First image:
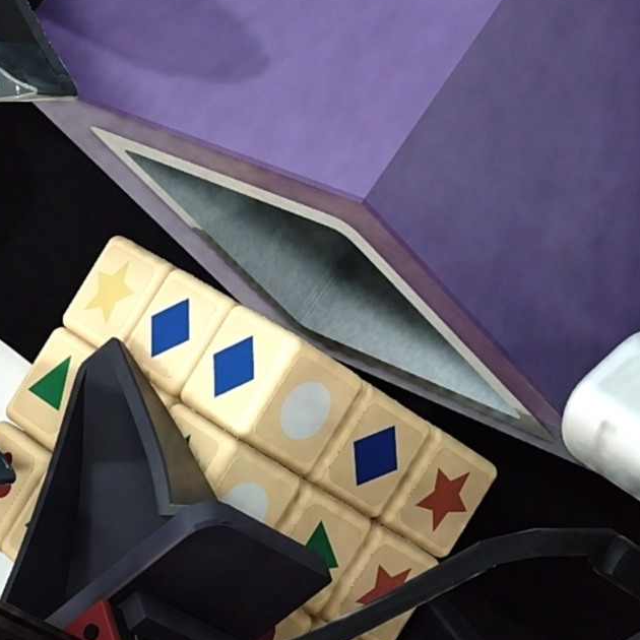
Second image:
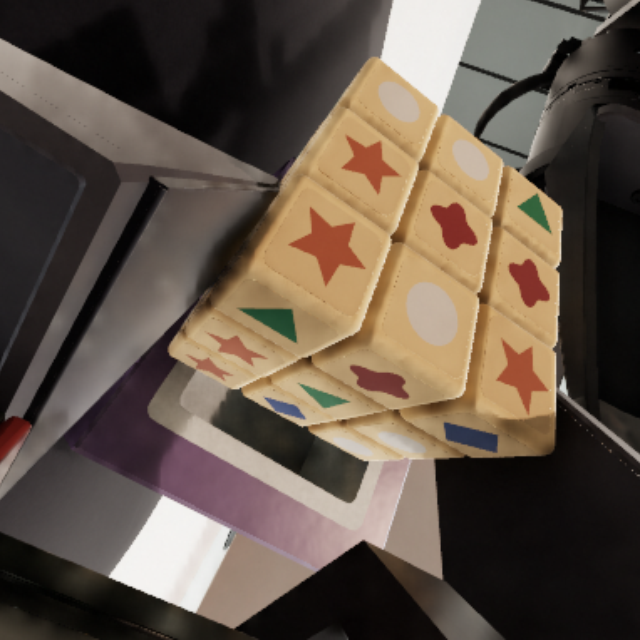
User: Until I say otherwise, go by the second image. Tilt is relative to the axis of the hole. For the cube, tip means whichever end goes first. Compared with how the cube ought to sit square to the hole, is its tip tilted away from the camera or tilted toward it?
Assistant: Away from the camera
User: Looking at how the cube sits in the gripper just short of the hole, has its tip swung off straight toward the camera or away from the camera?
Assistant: Its tip has swung 4° away from the camera.
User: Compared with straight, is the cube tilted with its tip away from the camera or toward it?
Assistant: It's tilted with its tip away from the camera.
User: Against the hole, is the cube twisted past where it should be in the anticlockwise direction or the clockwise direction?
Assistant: anticlockwise
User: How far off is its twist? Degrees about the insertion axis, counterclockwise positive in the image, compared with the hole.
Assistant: +2
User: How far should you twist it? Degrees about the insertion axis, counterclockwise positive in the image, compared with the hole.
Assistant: -2
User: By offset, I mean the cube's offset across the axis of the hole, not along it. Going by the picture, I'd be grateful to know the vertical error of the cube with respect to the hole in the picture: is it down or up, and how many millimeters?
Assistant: Up, 13 mm
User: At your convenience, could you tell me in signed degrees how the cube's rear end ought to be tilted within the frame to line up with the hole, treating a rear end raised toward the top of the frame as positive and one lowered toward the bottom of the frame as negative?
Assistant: -9°
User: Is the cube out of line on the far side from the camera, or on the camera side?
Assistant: On the camera side, 5 mm.
